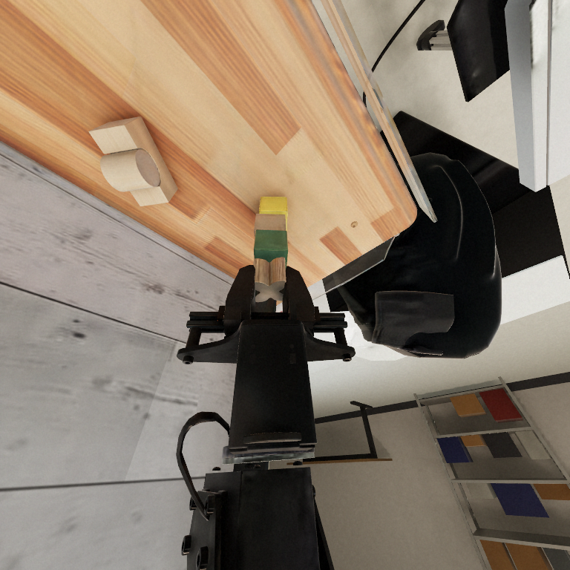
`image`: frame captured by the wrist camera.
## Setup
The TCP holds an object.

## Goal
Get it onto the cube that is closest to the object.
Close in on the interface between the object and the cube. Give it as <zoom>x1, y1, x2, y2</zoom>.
<zoom>220, 220, 320, 320</zoom>
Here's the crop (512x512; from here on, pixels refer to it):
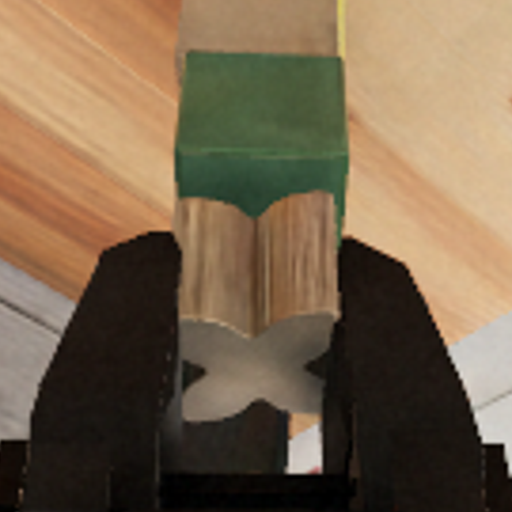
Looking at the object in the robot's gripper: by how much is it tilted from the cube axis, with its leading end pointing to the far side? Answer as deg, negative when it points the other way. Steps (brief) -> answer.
Leading end at [258, 249]
20 mm back along its center line: [256, 347]
If it were straight, that would be at [256, 345]
The difference has a component of 1.4 px to the far side
At about 4.46 px/mm, that's 1.4 / 4.46 = 0.3 mm
Its back end leans asin(0.3 / 20) = 1° that way, so its leading end points to the near side
Answer: -1
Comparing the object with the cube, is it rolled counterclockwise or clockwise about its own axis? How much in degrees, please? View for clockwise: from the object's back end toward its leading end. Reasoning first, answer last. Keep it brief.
Across its leading end, its midline runs from [181, 253] to [336, 246]
Matched to the cube, that would run from [180, 248] to [336, 251]
So it's rolled about 6° counterclockwise
Answer: counterclockwise, 6°
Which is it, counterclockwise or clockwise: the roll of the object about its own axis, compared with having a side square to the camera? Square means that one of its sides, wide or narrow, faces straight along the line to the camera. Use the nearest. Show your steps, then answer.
Across its leading end, its midline runs from [181, 253] to [336, 246]
Square to the camera, that would run from [180, 247] to [336, 252]
So it's rolled about 6° counterclockwise
Answer: counterclockwise
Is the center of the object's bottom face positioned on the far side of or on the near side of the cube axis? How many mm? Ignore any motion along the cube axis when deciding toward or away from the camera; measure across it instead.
near side, 5.6 mm
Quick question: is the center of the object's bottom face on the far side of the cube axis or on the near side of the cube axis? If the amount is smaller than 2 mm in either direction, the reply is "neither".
near side
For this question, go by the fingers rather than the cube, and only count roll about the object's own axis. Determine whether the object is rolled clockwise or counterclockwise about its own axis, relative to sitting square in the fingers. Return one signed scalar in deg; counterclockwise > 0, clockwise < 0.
7
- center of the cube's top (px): [261, 219]
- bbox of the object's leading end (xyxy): [169, 188, 339, 304]
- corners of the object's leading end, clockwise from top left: [169, 197], [333, 188], [339, 297], [192, 304]
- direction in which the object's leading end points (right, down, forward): [-0.03, -0.76, 0.65]
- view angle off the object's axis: 45°
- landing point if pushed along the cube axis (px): [260, 194]
